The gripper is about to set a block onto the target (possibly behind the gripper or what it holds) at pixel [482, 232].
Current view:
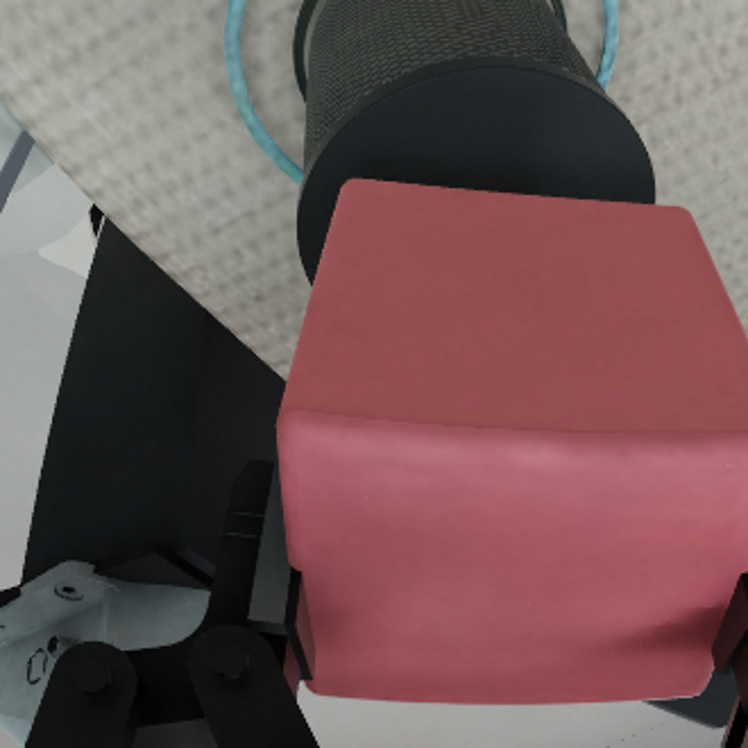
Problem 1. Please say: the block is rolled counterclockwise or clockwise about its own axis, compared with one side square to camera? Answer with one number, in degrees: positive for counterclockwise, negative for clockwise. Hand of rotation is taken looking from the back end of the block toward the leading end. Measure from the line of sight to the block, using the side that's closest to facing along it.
-9
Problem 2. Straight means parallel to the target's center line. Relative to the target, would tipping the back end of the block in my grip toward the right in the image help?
Yes
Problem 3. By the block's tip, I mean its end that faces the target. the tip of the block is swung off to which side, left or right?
right
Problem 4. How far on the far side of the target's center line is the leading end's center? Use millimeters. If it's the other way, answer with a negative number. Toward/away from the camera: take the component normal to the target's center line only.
6
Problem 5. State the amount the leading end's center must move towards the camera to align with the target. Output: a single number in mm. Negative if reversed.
6
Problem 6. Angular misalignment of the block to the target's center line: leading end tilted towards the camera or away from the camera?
away
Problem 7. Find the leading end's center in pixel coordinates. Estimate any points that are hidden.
[508, 338]
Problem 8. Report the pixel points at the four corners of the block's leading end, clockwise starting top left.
[344, 172], [704, 203], [640, 458], [340, 441]
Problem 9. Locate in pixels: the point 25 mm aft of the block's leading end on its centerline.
[514, 420]
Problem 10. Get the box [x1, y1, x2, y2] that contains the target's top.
[296, 68, 657, 362]
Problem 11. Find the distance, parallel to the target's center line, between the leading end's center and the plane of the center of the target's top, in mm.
29 mm
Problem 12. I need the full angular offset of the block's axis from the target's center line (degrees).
12°
